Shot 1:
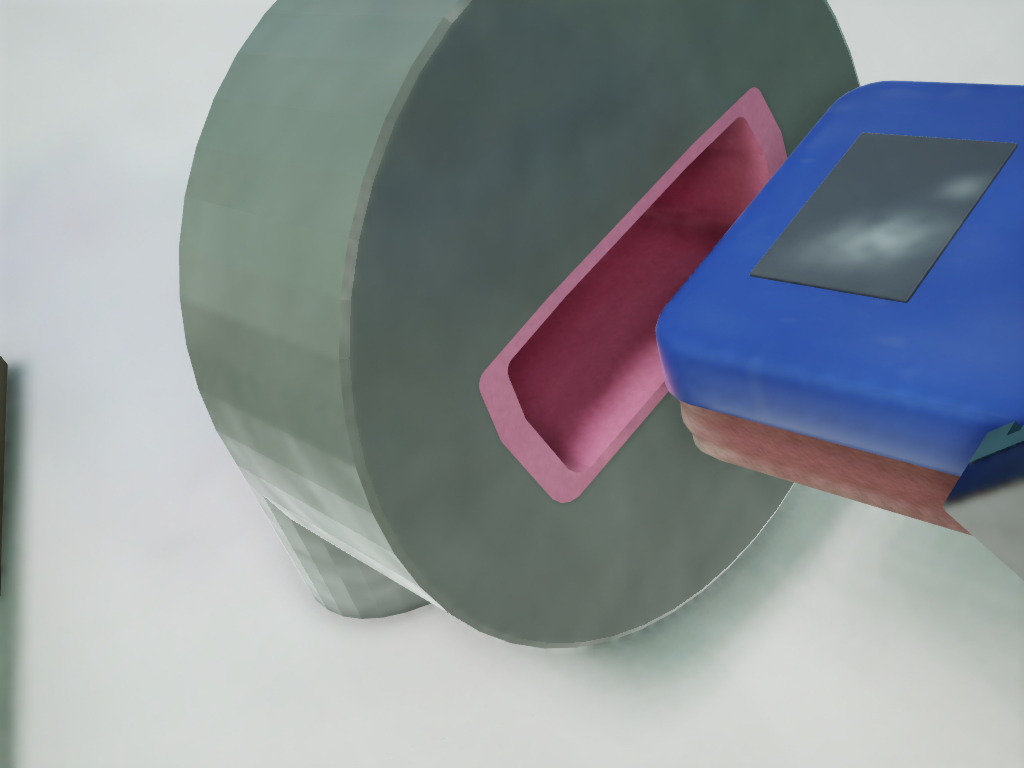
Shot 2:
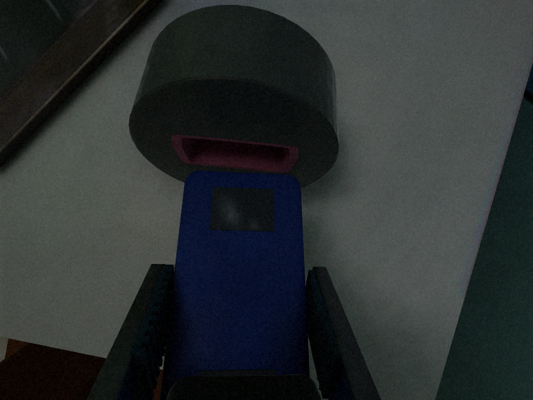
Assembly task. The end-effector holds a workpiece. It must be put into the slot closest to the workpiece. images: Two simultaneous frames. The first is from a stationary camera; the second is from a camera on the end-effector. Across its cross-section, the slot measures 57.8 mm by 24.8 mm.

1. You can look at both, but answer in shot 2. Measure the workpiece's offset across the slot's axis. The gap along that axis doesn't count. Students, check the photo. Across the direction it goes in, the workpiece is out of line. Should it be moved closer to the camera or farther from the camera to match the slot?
Farther

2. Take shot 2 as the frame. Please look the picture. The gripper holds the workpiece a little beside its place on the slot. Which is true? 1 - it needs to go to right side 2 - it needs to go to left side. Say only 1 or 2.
2

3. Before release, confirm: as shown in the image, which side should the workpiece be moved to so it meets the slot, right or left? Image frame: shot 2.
Left

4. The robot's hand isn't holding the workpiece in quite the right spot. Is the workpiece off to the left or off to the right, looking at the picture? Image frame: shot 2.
It's off to the right.

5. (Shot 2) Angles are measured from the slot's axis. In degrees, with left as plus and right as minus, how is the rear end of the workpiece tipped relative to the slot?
-4°

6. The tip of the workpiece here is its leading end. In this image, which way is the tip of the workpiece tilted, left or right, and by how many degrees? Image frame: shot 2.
Left, 4 degrees

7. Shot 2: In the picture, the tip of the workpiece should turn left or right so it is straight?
right
